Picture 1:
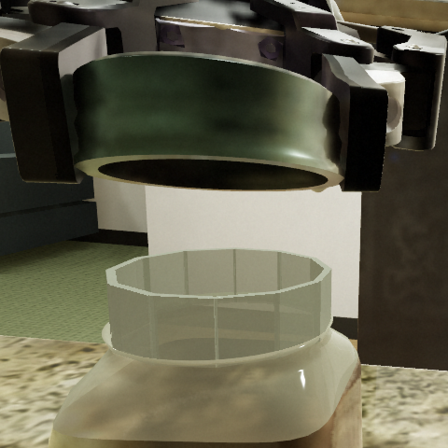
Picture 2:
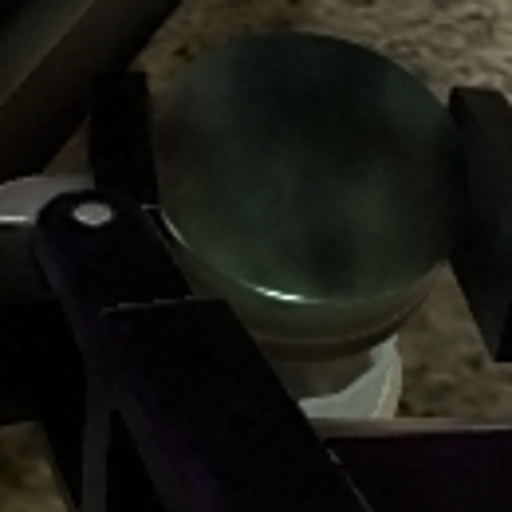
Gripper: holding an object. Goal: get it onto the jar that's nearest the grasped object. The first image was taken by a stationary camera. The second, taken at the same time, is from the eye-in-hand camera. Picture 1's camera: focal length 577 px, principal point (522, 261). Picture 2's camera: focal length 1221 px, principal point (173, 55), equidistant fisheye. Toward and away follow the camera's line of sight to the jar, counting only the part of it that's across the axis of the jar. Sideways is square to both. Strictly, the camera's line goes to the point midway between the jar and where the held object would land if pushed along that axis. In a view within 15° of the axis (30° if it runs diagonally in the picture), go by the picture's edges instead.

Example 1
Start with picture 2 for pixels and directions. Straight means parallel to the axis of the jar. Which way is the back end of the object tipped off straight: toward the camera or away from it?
The back end is tipped toward the camera.

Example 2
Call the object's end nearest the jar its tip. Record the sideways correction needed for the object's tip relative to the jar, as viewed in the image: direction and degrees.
Right, 4°

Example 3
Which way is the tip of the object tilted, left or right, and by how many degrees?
Left, 4 degrees
